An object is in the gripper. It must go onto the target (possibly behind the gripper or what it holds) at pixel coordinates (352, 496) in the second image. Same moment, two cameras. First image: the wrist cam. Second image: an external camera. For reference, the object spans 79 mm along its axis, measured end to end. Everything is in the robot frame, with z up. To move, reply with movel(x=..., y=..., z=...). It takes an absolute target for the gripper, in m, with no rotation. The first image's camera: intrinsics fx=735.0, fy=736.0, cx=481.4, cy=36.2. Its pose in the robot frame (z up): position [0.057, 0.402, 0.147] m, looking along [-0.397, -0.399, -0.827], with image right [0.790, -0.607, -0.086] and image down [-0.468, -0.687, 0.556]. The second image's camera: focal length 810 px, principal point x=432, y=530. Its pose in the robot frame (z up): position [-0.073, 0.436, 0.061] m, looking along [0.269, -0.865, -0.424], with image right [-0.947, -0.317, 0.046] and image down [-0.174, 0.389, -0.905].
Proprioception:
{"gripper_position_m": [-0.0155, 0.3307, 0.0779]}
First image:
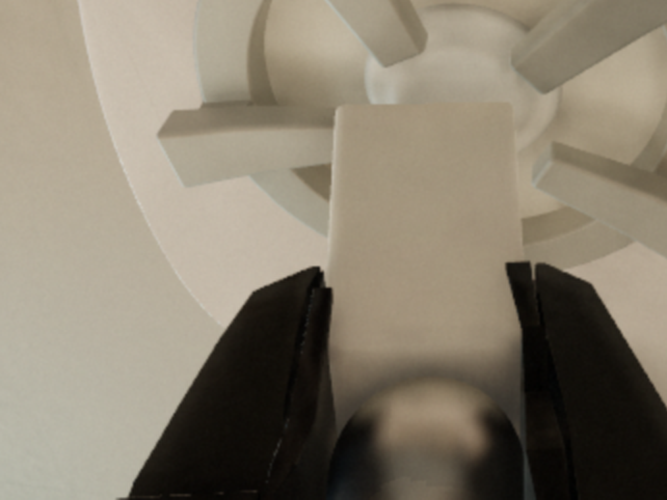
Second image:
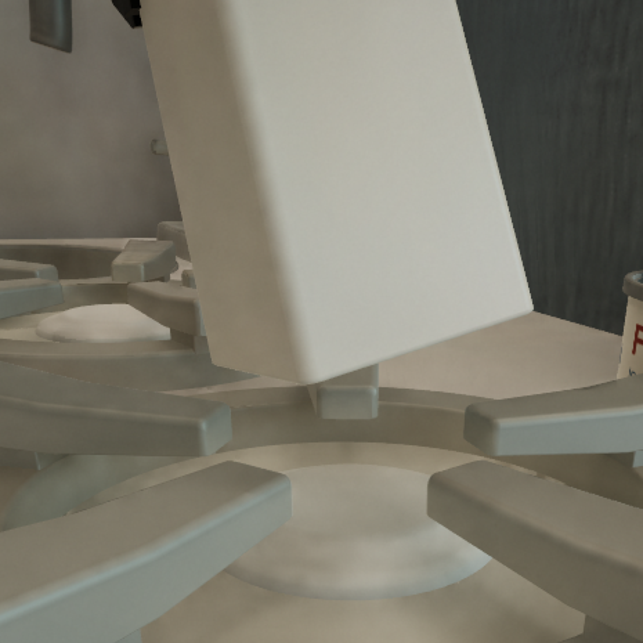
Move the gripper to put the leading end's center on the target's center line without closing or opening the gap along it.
movel(x=-0.0124, y=0.3279, z=0.0779)
